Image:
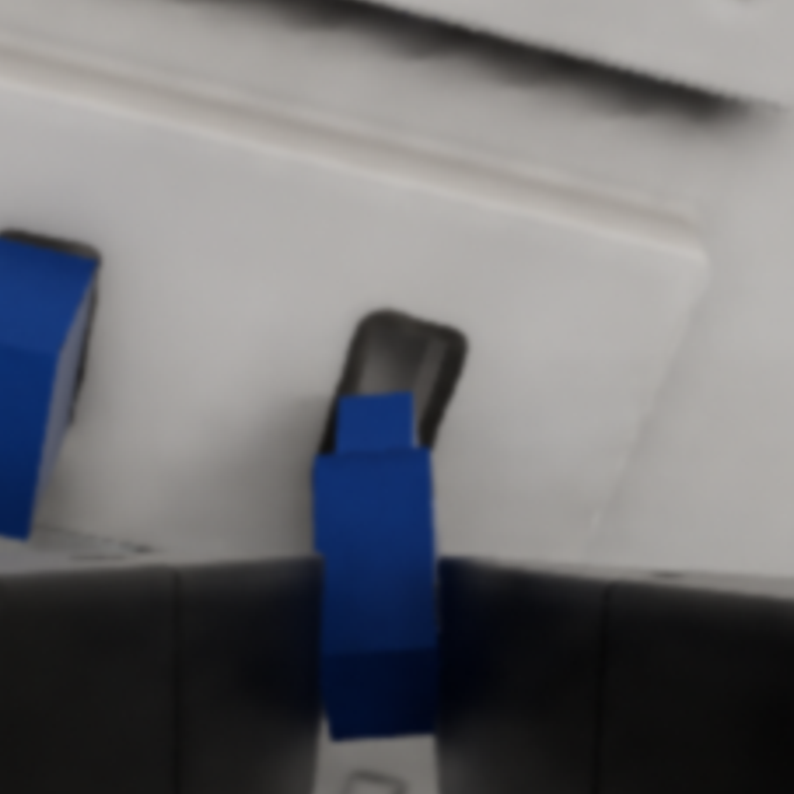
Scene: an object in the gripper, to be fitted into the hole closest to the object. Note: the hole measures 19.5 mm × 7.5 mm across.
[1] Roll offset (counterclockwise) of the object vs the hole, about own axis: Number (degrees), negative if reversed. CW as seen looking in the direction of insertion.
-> 21
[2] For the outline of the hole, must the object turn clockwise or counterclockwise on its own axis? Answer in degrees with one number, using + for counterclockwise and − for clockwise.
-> -21
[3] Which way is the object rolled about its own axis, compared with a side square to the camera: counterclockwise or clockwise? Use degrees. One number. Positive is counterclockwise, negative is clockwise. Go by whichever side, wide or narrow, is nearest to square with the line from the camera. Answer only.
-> 7
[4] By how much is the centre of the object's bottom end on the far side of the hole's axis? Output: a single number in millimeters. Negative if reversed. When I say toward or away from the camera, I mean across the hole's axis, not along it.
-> 0.6
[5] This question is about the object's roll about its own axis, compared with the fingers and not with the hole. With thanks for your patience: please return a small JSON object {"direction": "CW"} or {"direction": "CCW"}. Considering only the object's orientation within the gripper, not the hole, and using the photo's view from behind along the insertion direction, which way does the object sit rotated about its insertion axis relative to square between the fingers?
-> {"direction": "CCW"}
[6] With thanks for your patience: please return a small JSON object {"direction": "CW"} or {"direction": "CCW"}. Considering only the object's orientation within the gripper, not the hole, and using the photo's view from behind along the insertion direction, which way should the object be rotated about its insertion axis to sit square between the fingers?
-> {"direction": "CW"}
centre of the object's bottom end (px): (385, 472)
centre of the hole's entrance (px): (388, 413)
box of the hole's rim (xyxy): [328, 325, 451, 493]
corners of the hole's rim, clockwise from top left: (377, 325), (451, 343), (398, 493), (328, 478)
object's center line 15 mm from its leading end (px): (384, 587)
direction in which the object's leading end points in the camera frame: [0.00, -0.51, 0.86]
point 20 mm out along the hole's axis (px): (387, 549)
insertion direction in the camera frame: [0.00, -0.49, 0.87]
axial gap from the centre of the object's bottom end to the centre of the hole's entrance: 8.7 mm
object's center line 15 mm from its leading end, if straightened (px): (385, 585)
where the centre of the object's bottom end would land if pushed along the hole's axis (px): (386, 417)
